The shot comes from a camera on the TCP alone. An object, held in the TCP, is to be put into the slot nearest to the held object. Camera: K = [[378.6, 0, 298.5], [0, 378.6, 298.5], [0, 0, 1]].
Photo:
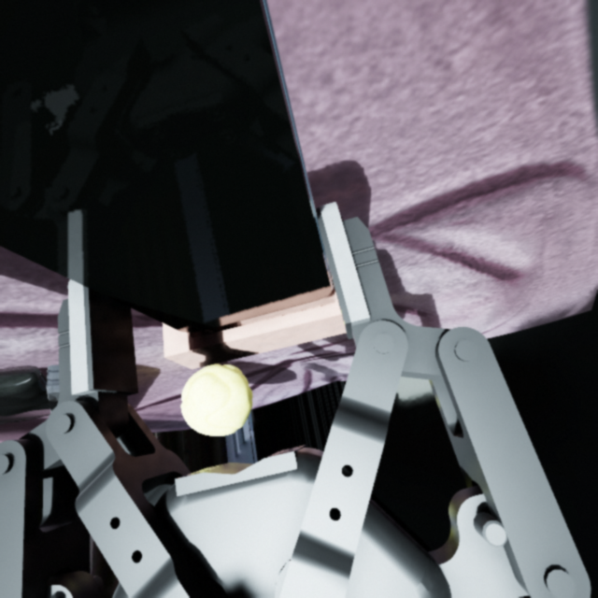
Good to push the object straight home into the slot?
No. Tilt the object's rear end 4° up in the image, pivoting on its leading end. Then slide it straight in.
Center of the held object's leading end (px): (257, 308)
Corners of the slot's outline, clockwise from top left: (188, 321), (332, 285), (336, 302), (190, 338)
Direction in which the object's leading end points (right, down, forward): [0.16, 0.30, 0.94]
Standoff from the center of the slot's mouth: 5.1 mm
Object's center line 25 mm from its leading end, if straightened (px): (241, 287)
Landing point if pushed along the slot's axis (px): (260, 312)
